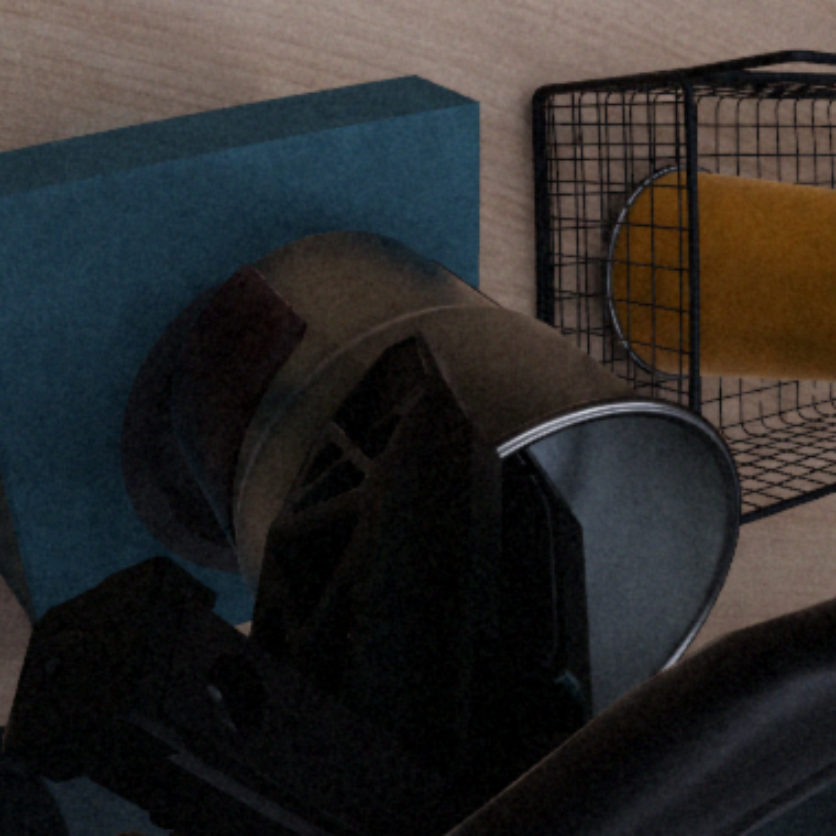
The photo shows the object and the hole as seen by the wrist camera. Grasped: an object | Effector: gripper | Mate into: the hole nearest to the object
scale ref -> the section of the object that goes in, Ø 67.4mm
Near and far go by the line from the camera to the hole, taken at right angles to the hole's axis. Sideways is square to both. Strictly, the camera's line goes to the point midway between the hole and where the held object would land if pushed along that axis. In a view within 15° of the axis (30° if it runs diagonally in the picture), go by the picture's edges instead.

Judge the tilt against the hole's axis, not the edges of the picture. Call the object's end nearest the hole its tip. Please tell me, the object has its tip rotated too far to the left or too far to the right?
Too far to the right.

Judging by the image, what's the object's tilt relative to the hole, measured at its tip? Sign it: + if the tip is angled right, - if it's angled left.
2°

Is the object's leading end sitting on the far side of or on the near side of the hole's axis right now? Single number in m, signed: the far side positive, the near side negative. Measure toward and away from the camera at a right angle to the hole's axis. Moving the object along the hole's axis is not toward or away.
-0.0205

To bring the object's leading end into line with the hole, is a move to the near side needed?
No

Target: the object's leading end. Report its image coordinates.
(320,372)

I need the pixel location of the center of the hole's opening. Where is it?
(298,421)

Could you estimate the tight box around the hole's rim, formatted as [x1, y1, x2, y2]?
[150, 279, 432, 551]

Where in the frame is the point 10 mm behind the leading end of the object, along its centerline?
(340,395)

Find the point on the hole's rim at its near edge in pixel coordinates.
(205,326)

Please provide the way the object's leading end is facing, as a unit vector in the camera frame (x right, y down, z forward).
[-0.39, -0.43, 0.82]

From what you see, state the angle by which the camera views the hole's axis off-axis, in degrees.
39

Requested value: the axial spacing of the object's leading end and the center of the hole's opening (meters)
0.0189

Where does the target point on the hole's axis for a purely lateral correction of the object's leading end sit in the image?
(335,461)

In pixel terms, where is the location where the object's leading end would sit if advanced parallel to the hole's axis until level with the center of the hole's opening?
(282,335)

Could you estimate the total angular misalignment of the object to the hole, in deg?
2
